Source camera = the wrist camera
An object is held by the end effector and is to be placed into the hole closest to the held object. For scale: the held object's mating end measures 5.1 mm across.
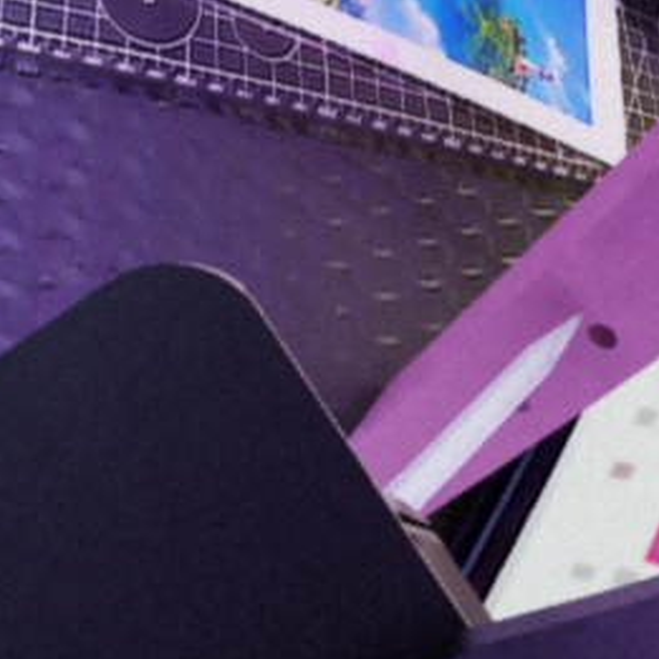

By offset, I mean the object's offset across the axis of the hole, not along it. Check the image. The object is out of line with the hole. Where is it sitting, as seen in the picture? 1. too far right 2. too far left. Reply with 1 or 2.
2
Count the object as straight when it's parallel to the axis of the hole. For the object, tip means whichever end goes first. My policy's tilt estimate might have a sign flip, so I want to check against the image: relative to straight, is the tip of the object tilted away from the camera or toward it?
The tip is tilted away from the camera.
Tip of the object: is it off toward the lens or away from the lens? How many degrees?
Away from the lens, 11.4°
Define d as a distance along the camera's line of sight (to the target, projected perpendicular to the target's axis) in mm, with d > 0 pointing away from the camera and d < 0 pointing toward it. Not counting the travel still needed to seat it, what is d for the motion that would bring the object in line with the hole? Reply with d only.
2.9
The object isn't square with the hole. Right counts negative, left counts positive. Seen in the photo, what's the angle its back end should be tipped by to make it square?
-7.8°
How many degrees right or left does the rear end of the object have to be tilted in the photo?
7.8° right.
